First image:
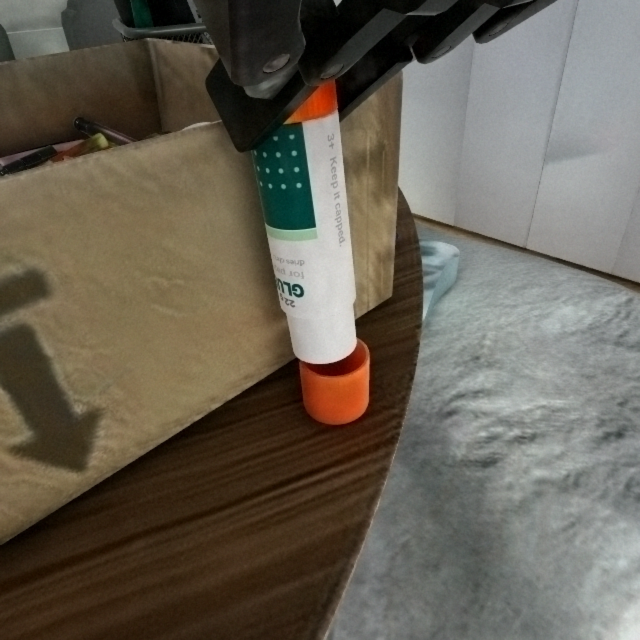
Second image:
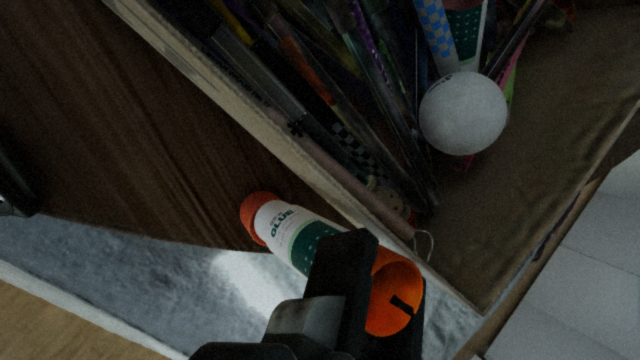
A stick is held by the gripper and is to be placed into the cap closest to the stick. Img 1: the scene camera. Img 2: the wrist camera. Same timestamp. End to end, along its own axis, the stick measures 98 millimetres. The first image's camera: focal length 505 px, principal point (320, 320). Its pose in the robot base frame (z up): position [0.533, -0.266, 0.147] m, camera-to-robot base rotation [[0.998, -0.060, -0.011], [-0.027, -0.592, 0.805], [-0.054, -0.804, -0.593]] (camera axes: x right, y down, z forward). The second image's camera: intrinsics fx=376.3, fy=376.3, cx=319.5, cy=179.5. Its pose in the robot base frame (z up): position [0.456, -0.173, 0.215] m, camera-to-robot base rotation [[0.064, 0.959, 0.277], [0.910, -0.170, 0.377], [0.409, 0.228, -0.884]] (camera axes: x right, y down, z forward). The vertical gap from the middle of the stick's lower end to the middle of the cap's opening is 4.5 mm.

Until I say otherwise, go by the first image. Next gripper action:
Swing the stick's back end 4° right and 5° towards the camera, pivoting on its leading end. Shift the stick 3.1 mm right. Then guide it straight in.
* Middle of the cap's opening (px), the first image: (333, 354)
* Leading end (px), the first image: (324, 344)
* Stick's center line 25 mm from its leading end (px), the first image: (316, 284)
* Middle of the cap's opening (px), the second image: (272, 224)
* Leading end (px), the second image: (274, 221)
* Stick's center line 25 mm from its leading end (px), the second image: (294, 234)
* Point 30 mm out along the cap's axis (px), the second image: (291, 244)
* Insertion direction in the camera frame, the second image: [-0.41, -0.23, 0.88]
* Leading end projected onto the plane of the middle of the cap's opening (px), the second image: (272, 218)
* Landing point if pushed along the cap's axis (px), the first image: (325, 354)
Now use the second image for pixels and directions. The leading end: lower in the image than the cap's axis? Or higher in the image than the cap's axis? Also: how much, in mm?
Higher, 3.2 mm
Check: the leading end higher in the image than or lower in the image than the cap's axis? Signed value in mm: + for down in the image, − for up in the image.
-3.2
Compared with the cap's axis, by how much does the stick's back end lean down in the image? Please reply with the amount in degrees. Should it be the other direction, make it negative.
-4
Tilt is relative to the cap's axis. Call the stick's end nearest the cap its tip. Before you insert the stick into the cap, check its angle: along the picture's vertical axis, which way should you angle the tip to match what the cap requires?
Up
